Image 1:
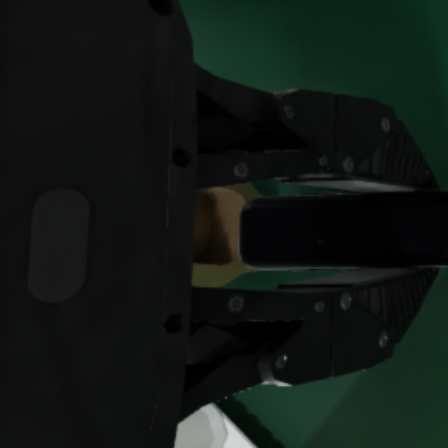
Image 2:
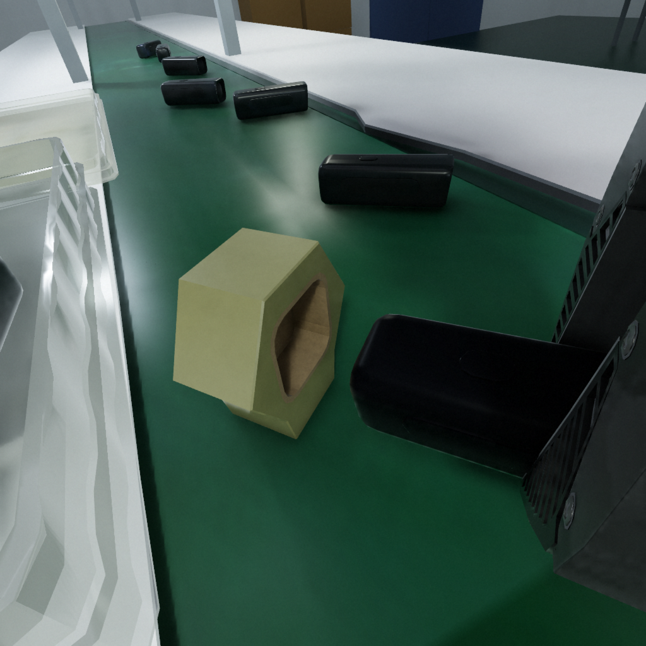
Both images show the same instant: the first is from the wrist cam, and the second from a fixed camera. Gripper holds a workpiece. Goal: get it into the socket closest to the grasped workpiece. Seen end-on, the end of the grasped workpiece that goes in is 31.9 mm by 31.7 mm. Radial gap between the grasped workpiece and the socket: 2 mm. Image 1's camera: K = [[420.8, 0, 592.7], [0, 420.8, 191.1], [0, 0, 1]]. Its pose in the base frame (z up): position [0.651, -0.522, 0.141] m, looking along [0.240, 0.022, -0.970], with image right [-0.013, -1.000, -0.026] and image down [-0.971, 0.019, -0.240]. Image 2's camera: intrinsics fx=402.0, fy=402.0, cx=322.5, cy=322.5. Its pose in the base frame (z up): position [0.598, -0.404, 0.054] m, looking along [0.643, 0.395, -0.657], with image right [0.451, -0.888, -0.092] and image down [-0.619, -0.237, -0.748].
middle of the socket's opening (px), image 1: (209, 224)
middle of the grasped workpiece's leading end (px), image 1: (264, 232)
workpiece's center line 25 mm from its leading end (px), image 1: (316, 231)
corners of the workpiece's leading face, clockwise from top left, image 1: (237, 200), (290, 203), (289, 260), (234, 267)
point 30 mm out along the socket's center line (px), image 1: (274, 223)
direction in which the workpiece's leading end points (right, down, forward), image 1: [-1.00, 0.03, 0.09]
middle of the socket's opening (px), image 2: (305, 338)
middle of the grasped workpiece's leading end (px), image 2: (367, 367)
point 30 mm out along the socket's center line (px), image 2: (384, 361)
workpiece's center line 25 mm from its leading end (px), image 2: (443, 387)
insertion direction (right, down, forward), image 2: [-0.89, -0.24, 0.39]
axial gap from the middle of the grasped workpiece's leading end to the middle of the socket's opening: 25.6 mm
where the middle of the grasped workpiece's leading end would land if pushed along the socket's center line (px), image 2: (300, 347)
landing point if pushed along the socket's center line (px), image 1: (209, 233)
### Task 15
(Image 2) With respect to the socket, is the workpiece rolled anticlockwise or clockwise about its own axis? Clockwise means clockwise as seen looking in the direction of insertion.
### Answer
anticlockwise
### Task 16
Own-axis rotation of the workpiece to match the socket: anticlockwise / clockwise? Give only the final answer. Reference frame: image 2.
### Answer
clockwise
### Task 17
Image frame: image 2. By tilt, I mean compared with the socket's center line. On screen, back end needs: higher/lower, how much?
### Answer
Lower, 2°
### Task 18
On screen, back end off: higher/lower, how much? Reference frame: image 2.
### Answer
Higher, 2°
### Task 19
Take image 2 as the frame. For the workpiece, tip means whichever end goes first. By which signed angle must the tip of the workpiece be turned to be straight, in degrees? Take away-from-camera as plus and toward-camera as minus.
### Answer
-3°
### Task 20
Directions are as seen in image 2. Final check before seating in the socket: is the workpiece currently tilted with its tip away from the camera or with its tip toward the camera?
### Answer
It is tilted with its tip 3° away from the camera.
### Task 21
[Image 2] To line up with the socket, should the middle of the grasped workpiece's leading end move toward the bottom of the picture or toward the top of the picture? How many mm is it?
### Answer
3.8 mm up
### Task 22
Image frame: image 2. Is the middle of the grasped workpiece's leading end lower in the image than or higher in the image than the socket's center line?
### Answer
lower
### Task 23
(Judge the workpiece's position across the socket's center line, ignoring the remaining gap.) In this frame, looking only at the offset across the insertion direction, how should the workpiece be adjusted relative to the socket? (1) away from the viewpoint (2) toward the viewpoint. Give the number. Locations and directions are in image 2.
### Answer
1
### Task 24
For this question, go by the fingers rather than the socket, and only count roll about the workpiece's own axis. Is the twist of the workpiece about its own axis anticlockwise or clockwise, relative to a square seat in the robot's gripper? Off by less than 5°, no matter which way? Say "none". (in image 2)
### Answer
none
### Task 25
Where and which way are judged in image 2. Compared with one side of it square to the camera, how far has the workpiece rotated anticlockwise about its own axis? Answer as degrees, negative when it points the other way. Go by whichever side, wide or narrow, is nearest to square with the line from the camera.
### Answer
-31
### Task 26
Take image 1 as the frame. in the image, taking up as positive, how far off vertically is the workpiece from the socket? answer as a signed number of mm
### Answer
-4.2 mm
